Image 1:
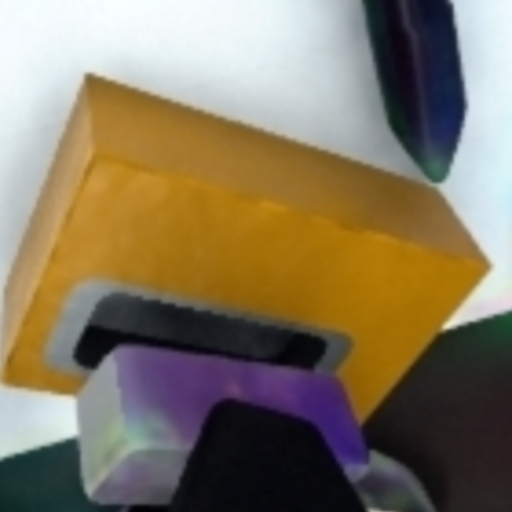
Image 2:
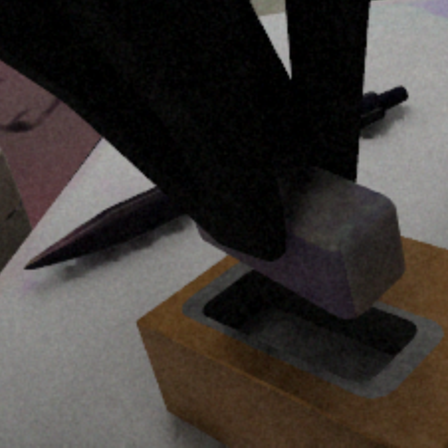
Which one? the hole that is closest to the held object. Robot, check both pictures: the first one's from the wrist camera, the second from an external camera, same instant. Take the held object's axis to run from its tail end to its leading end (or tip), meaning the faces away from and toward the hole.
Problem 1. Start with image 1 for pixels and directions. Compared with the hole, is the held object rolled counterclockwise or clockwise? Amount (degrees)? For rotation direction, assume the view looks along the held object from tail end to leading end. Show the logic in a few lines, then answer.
Across its leading end, its midline runs from (92, 364) to (314, 393)
Matched to the hole, that would run from (88, 369) to (319, 389)
So it's rolled about 4° clockwise
=> Clockwise, 4°
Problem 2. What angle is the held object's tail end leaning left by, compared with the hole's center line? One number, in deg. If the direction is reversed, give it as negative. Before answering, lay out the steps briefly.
Leading end at (213, 380)
10 mm back along its center line: (228, 444)
If it were straight, that would be at (226, 438)
The difference has a component of 1.5 px right
At about 7.59 px/mm, that's 1.5 / 7.59 = 0.2 mm
Its tail end leans asin(0.2 / 10) = 1° that way, so its leading end points left
=> -1
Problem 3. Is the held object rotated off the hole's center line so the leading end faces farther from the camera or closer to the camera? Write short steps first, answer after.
If it were straight, the held object would be seen about 50° from end-on
It's seen about 60° from end-on
Its tail end leans 60 - 50 = 10° farther from the camera, so its leading end points closer to the camera
=> Closer
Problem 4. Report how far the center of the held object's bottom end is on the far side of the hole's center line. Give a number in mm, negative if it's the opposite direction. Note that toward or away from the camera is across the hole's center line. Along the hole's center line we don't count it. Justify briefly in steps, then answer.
Image 1: leading end at (213, 380), hole at (204, 352)
Image 2: leading end at (299, 257), hole at (304, 318)
Let g be the gap along the axis, d the offset away from image 1's camera, and s the offset to the right in image 1
s ≈ 0.3 mm
In image 1 it looks 4.1 mm out along the axis: 0.74 g + 0.67 d = 4.1
In image 2 it looks 10.1 mm out along the axis: 0.8 g - 0.57 d - 0.18 s = 10.1
Solving: g = 9.5 mm, d = -4.4 mm
=> -4.4
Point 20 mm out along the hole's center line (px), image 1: (228, 461)
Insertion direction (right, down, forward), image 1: [-0.16, -0.62, 0.77]
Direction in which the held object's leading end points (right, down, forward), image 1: [-0.20, -0.73, 0.66]
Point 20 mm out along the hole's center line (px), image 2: (280, 218)
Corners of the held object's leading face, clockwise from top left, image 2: (199, 241), (256, 198), (411, 274), (353, 330)
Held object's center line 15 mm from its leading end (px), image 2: (281, 188)
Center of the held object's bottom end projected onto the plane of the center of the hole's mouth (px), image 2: (310, 302)
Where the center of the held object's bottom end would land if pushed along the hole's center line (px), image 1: (202, 332)
